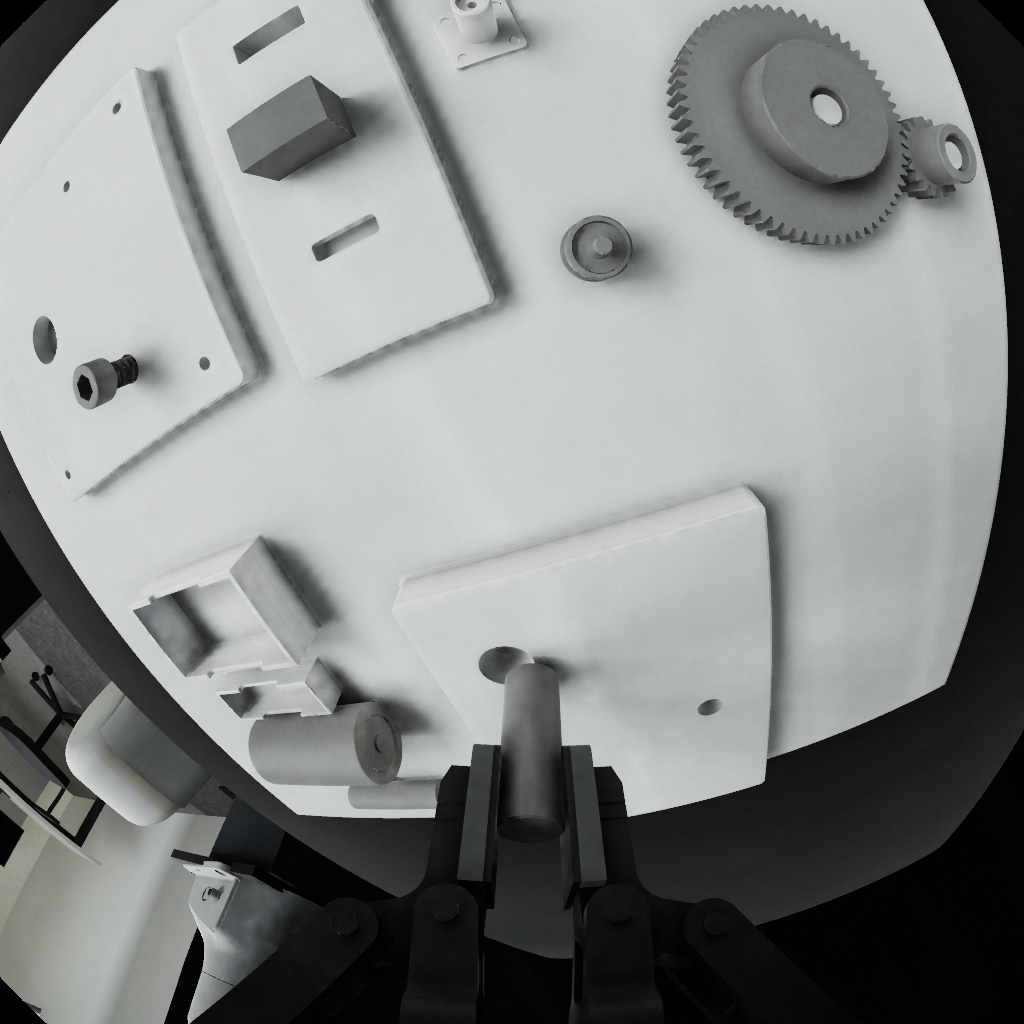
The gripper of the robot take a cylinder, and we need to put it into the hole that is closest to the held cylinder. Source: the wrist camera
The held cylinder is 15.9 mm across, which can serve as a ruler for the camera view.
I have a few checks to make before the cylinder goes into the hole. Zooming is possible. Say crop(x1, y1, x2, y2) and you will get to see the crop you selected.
crop(450, 560, 740, 850)
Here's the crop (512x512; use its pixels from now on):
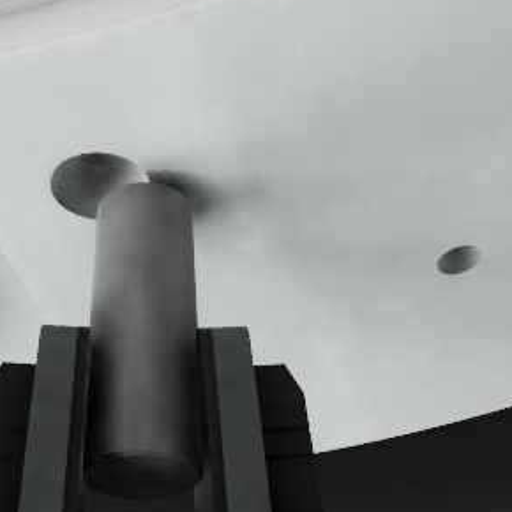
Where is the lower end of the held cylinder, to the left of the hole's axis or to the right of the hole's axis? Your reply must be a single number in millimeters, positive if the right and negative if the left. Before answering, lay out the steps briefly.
Leading end at x=144, y=212, hole at x=99, y=188
Gap along the axis ≈ 3.7 mm
Pushed straight in, it lands at x=145, y=196
Its miss has a component of 45.9 px to the right
Scale that way ≈ 5.87 px/mm
Offset = 45.9 / 5.87 = 7.8 mm
Final answer: 7.8
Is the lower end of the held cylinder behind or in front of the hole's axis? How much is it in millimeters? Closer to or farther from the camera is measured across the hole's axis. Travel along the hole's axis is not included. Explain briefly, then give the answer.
Leading end at x=144, y=212, hole at x=99, y=188
Gap along the axis ≈ 3.7 mm
Pushed straight in, it lands at x=145, y=196
Its miss has a component of 6.0 px away from the viewer
Scale that way ≈ 3.92 px/mm
Offset = 6.0 / 3.92 = 1.5 mm
Final answer: Behind, 1.5 mm
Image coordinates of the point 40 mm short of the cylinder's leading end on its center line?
x=142, y=420
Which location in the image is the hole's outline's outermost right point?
x=149, y=191
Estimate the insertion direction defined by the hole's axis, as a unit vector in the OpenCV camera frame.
[0.06, -0.47, 0.88]
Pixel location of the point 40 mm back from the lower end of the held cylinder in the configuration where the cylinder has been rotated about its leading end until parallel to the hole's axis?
x=135, y=422
